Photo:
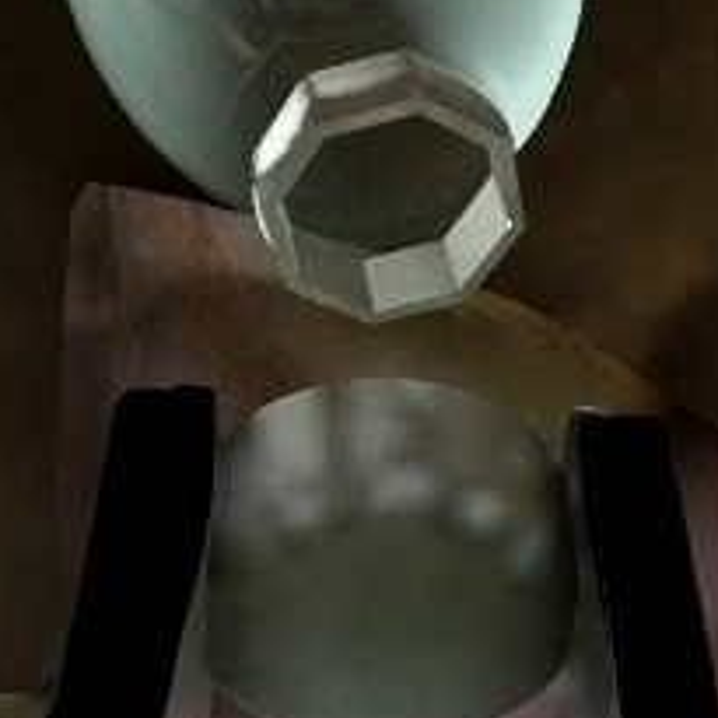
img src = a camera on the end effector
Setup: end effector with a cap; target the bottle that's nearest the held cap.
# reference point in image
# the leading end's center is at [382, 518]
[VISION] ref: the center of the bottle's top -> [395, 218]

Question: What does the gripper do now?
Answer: Swing the cap's rear end 7 deg right, pivoting on its leading end. Move the cap 6 mm right and 4 mm toward the camera. Then guide it straight on.

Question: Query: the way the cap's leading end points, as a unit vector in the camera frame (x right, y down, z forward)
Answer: [-0.01, -0.73, 0.69]

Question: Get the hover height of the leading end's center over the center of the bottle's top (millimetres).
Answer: 33 mm

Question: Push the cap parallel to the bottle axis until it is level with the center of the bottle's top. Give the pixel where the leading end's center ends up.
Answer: [334, 265]
